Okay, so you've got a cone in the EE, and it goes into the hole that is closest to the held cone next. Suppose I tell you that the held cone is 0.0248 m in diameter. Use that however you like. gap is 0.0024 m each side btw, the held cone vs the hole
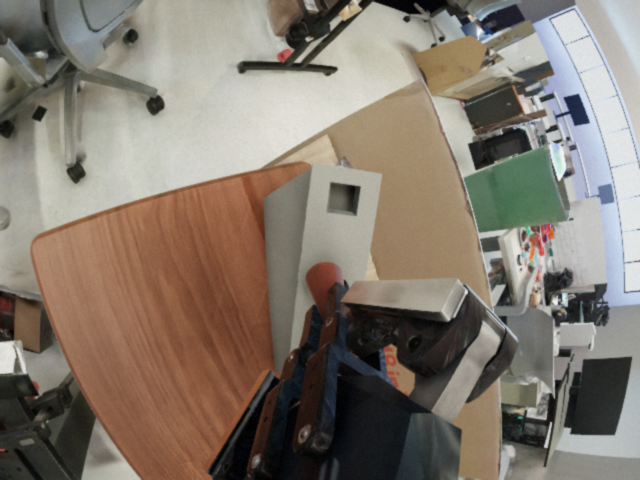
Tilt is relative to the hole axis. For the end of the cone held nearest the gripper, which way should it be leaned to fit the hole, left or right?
left

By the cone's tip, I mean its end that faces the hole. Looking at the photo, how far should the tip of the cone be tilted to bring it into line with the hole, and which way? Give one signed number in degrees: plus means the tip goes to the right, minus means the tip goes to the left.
7°

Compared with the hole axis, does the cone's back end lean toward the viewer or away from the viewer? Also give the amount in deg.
17 degrees away

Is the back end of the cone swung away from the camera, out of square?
Yes

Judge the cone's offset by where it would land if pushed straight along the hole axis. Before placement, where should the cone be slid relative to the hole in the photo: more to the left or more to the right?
It should be slid more to the right.

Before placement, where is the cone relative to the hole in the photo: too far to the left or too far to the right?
It's too far to the left.

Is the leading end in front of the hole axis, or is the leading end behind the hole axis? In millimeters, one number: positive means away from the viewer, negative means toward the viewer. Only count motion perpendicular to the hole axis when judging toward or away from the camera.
-19

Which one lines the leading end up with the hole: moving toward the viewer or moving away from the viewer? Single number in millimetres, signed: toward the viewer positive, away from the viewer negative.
-19

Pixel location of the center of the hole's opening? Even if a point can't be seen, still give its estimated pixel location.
[329, 292]

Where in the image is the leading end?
[324, 277]

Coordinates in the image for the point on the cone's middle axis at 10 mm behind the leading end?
[326, 287]

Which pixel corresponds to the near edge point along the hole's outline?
[328, 273]

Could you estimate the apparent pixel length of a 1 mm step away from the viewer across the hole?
1.3

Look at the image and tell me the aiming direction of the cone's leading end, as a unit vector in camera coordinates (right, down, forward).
[-0.15, -0.47, 0.87]

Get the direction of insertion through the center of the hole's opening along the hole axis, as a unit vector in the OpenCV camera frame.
[-0.01, -0.20, 0.98]

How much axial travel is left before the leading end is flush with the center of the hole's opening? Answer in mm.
19 mm

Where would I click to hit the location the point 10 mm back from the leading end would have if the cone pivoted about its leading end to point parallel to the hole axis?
[324, 283]

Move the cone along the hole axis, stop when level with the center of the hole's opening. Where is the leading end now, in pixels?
[323, 268]
